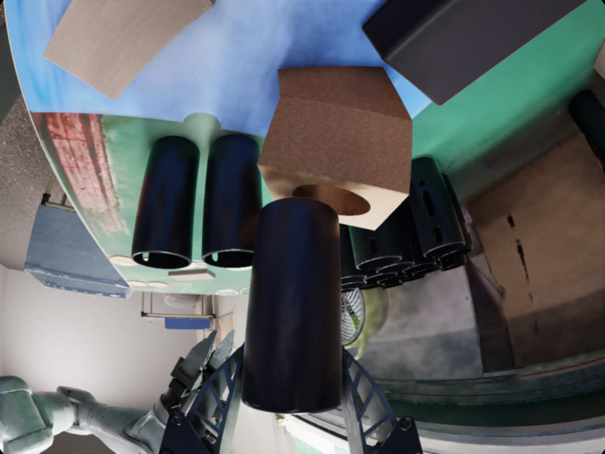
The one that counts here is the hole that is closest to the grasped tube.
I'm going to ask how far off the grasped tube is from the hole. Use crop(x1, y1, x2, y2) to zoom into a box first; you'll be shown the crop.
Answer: crop(120, 100, 460, 440)
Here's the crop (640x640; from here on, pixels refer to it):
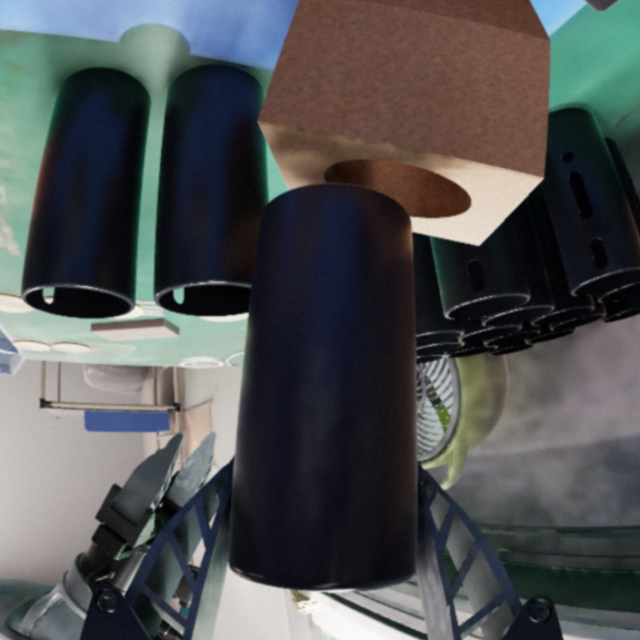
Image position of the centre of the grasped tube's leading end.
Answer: (335,226)
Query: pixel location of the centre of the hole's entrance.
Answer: (397,192)
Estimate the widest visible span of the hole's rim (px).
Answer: 150
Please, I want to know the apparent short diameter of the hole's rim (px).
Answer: 51
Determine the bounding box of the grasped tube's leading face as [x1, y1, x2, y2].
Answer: [260, 181, 411, 260]
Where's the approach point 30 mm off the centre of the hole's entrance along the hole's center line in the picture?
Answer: (379,275)
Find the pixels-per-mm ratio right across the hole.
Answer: 2.8
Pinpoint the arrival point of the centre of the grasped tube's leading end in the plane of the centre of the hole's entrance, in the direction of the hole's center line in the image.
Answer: (346,182)
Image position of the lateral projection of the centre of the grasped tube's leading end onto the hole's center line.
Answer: (388,236)
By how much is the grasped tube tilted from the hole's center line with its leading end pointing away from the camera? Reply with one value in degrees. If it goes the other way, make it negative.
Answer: 17
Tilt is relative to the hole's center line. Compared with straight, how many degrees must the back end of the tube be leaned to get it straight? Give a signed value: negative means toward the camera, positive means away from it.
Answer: +17°
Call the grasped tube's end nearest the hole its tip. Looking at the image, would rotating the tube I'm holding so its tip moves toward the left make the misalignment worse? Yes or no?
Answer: Yes
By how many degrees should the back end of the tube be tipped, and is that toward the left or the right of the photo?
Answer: 10°, toward the left.
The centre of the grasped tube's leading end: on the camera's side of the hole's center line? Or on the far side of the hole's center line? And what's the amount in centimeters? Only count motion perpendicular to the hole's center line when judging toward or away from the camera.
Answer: 0.11 cm to the far side
